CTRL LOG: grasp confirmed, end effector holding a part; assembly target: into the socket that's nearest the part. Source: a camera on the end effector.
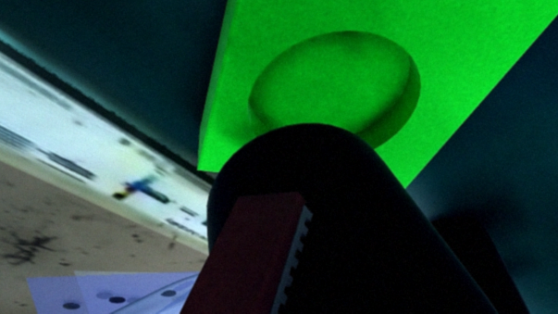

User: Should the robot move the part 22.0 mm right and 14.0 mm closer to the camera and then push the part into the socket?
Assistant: No. Tilt the part's tail end 10° left and 13° farther from the camera, pivoting on its leading end. Then make that move, and push it straight in.
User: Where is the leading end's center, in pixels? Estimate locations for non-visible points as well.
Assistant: [296, 196]
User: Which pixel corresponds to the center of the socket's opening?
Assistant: [334, 107]
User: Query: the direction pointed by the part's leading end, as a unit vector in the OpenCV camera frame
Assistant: [-0.23, -0.53, 0.81]
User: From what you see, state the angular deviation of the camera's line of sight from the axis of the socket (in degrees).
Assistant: 44°
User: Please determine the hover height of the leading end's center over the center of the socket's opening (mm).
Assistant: 29.8 mm
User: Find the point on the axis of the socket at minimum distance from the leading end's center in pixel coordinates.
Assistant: [349, 163]
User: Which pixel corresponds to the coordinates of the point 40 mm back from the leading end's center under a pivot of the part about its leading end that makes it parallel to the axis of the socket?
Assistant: [311, 298]
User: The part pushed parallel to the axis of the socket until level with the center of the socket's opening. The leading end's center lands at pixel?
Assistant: [288, 140]
